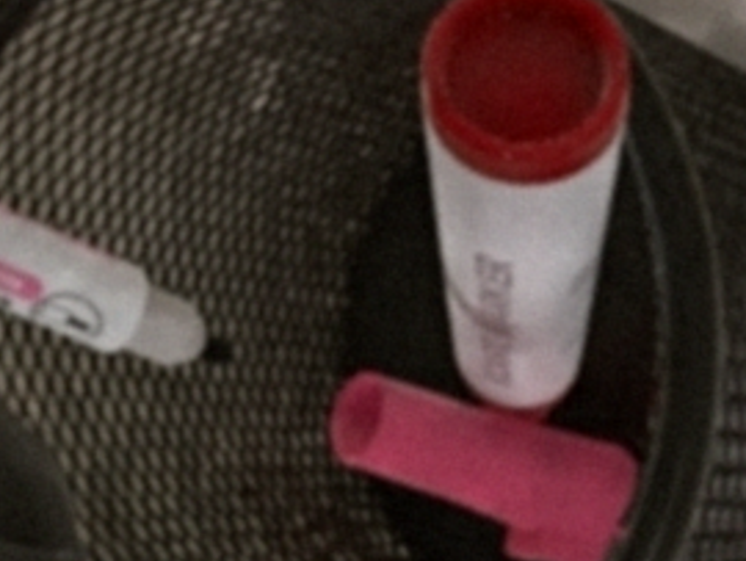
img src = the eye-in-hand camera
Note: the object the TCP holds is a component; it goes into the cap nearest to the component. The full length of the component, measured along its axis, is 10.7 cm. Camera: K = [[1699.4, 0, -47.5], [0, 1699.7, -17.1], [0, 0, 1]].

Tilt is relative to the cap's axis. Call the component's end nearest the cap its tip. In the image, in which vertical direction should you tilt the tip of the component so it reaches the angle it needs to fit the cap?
Up
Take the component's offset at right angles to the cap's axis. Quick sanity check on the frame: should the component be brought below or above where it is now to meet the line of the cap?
Below
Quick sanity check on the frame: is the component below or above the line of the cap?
Above
